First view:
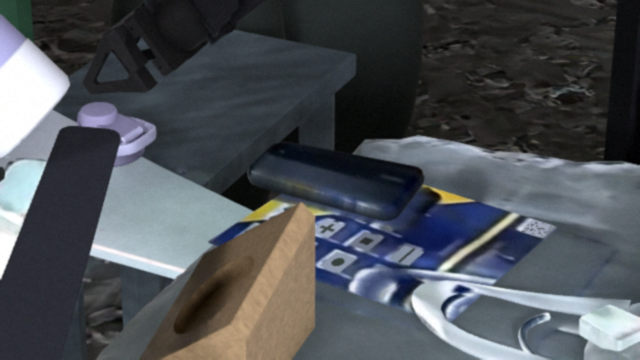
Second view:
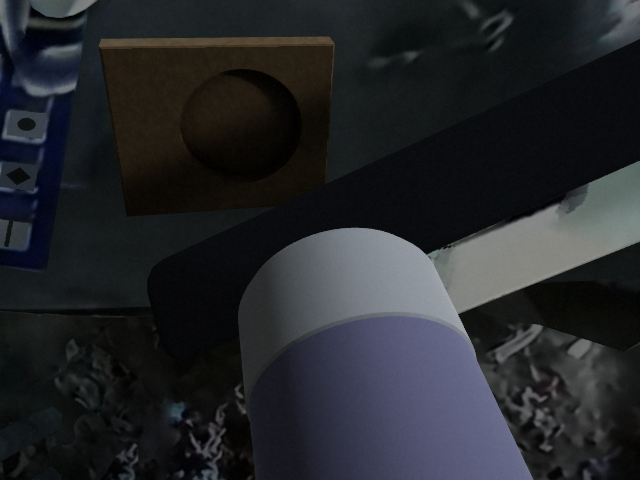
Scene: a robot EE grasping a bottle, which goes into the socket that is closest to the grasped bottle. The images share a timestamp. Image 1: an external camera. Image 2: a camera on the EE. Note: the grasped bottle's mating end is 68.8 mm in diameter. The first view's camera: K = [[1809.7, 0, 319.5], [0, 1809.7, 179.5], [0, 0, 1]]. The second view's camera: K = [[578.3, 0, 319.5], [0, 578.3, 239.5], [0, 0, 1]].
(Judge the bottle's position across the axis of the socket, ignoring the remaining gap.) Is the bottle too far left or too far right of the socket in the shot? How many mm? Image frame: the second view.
Right, 17.7 mm
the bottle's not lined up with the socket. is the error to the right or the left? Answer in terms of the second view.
to the right
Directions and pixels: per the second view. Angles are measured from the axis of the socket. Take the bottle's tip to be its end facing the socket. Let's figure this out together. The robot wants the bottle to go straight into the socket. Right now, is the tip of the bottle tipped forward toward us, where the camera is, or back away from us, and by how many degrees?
Forward toward us, 5 degrees.
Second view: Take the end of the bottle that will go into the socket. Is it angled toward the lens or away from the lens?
Toward the lens
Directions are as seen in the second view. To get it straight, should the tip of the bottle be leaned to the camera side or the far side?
Lean it 5° to the far side.
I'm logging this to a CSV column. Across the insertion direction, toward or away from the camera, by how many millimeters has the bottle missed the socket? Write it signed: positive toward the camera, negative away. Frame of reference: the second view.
5.2
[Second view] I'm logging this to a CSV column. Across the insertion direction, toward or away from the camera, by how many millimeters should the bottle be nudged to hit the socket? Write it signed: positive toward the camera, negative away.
-5.2
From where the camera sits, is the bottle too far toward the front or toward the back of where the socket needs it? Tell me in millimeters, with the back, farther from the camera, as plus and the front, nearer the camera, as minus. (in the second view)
-5.2 mm
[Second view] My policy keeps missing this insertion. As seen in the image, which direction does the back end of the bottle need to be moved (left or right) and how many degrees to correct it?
Right, 3 degrees
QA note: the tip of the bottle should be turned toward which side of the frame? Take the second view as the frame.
Left
